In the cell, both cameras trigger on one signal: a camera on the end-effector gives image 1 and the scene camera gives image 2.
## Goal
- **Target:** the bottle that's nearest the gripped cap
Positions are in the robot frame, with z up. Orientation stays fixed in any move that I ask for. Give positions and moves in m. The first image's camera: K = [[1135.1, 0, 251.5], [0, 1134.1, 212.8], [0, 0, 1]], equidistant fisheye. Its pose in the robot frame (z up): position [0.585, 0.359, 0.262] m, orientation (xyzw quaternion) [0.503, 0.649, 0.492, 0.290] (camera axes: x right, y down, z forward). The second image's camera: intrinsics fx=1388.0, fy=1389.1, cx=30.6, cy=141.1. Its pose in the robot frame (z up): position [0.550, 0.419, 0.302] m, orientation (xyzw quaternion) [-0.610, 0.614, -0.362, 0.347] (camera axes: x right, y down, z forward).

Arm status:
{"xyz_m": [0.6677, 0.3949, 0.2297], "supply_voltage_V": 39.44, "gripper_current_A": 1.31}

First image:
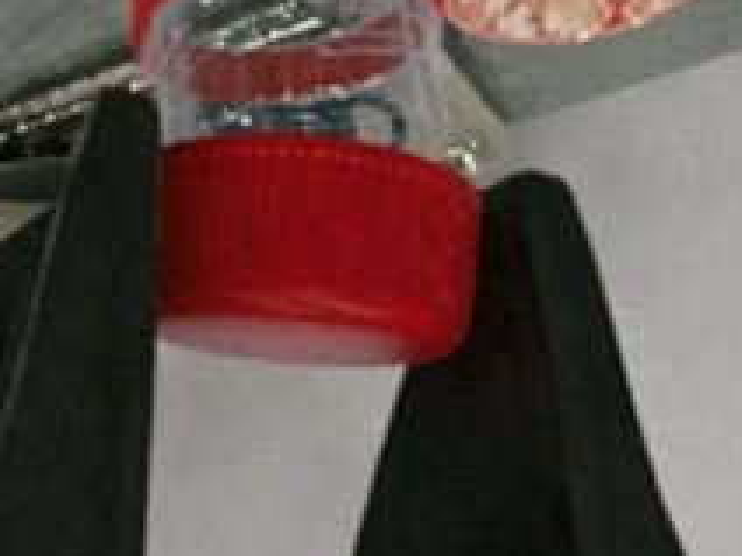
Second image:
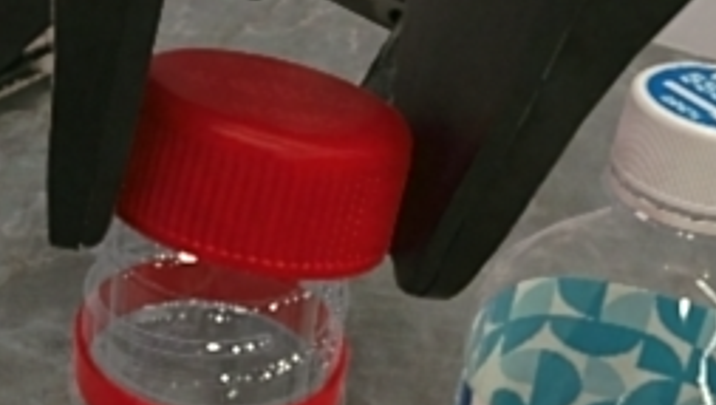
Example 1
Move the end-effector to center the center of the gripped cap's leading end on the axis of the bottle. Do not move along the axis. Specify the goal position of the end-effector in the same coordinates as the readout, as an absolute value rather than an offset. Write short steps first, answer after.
Now at [0.6677, 0.3949, 0.2297]
Move by [0.0015, 0.0015, 0.0000]
x: 0.6677 + 0.0015 = 0.6692
y: 0.3949 + 0.0015 = 0.3964
z: 0.2297 + 0.0000 = 0.2297
Answer: [0.6692, 0.3964, 0.2297]
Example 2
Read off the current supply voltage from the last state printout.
39.44 V
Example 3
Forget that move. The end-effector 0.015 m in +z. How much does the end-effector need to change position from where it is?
[0.0000, 0.0000, 0.0150]
